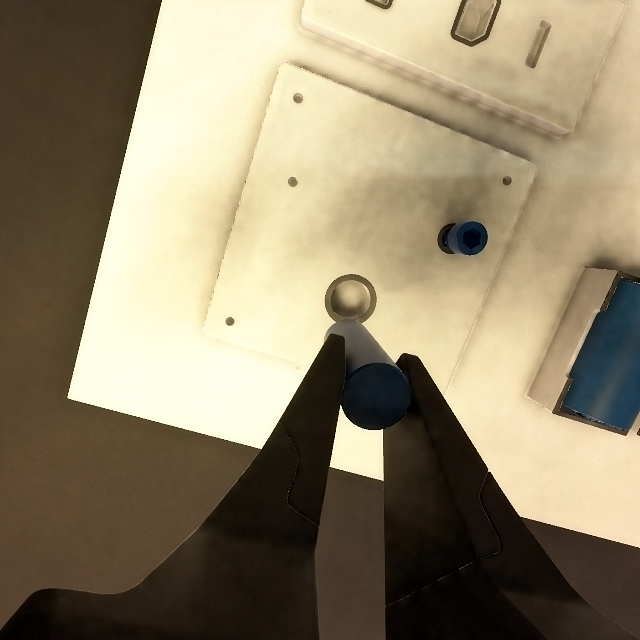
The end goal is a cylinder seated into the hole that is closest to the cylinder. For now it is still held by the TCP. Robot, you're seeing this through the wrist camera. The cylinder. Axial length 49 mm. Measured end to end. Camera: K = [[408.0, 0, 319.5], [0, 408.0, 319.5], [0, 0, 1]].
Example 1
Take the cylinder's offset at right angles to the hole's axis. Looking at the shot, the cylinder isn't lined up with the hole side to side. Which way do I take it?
Right
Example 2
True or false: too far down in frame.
True
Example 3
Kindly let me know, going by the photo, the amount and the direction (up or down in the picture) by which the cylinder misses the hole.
Down, 8.6 mm
